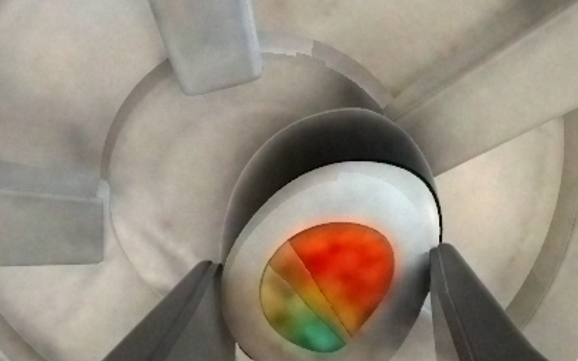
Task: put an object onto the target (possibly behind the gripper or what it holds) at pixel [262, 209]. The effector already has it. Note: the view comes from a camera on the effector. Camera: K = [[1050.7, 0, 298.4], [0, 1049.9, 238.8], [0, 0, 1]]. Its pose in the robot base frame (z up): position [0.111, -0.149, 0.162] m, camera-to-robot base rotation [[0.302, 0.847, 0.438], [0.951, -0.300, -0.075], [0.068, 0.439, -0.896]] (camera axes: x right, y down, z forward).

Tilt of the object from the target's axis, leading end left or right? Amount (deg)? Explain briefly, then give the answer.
Leading end at (327, 219)
20 mm back along its center line: (337, 274)
If it were straight, that would be at (342, 286)
The difference has a component of 3.7 px left
At about 7.98 px/mm, that's 3.7 / 7.98 = 0.5 mm
Its rear end leans asin(0.5 / 20) = 1° that way, so its leading end points right
So: right, 1°

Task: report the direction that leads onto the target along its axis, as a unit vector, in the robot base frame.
[0.00, 0.00, -1.00]

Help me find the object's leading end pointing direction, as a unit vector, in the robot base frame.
[0.09, 0.01, -1.00]

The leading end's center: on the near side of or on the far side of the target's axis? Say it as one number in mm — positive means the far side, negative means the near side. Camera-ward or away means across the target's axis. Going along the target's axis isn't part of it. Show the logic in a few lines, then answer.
Leading end at (327, 219), target at (262, 209)
Gap along the axis ≈ 13.2 mm
Pushed straight on, it lands at (319, 183)
Its miss has a component of 17.2 px to the near side
Scale that way ≈ 5.91 px/mm
Offset = 17.2 / 5.91 = 2.9 mm
So: -2.9

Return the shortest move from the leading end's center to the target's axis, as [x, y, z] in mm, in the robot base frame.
[1.3, -9.8, 0.0]

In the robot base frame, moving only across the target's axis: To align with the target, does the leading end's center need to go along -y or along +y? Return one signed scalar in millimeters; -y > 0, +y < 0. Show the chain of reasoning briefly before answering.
Move right ≈ -9.5 mm, along [0.17, 0.99, 0.00]
Move to the far side ≈ 2.9 mm, along [0.99, -0.17, 0.00]
y: -9.5 × 0.99 + 2.9 × -0.17 = -9.9 mm
So: 9.9

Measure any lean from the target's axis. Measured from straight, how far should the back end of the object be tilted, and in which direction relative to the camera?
5°, away from the camera

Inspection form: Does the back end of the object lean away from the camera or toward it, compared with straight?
The back end leans 5° toward the camera.
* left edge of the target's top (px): (148, 226)
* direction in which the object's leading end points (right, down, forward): [-0.03, -0.36, 0.93]
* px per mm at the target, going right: 6.4
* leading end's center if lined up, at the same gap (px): (265, 247)
